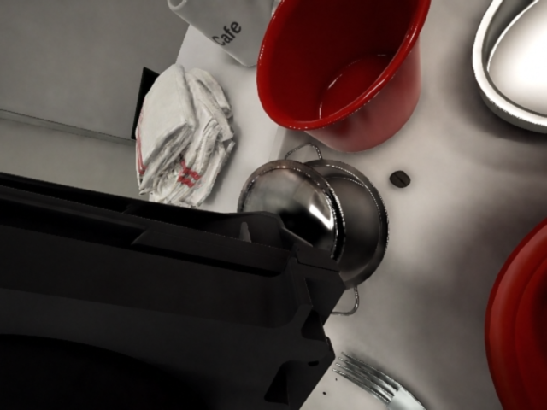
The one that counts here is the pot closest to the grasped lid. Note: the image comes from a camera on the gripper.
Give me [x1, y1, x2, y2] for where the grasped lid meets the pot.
[200, 80, 440, 320]
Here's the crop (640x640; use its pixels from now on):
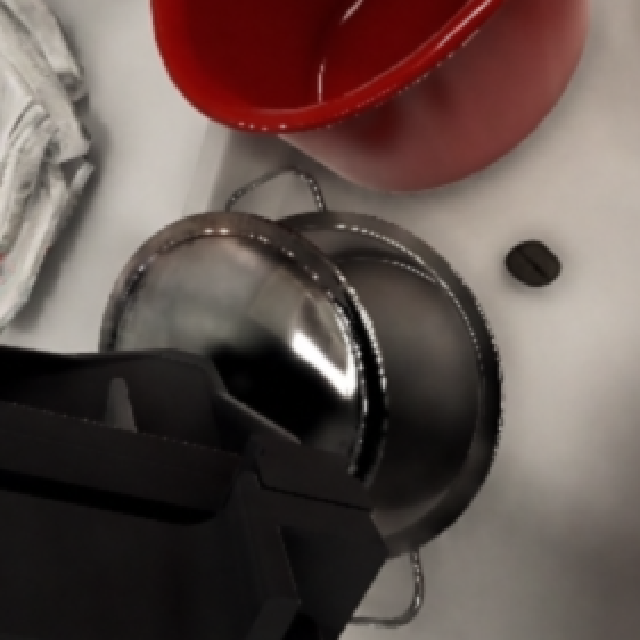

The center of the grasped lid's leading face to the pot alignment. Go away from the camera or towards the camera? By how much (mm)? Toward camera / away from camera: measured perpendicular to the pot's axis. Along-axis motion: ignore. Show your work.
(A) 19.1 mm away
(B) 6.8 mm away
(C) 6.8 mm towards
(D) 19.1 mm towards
Leading end at [217, 384], pot at [303, 384]
Gap along the axis ≈ 15.3 mm
Pushed straight on, it lands at [246, 381]
Its miss has a component of 55.9 px away from the camera
Scale that way ≈ 2.93 px/mm
Offset = 55.9 / 2.93 = 19.1 mm
Answer: D

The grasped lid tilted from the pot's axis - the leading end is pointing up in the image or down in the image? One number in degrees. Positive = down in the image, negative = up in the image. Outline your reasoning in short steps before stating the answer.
Leading end at [217, 384]
10 mm back along its center line: [195, 391]
If it were straight, that would be at [195, 387]
The difference has a component of 4.3 px down in the image
At about 3.72 px/mm, that's 4.3 / 3.72 = 1.2 mm
Its tail end leans asin(1.2 / 10) = 7° that way, so its leading end points up in the image
Answer: -7

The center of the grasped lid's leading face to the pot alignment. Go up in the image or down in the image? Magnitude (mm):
down, 3.1 mm

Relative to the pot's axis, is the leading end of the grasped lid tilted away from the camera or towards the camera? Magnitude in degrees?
0 deg

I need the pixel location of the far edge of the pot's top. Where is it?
[173, 400]

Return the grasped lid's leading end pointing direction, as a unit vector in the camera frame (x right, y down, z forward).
[0.60, -0.10, 0.79]
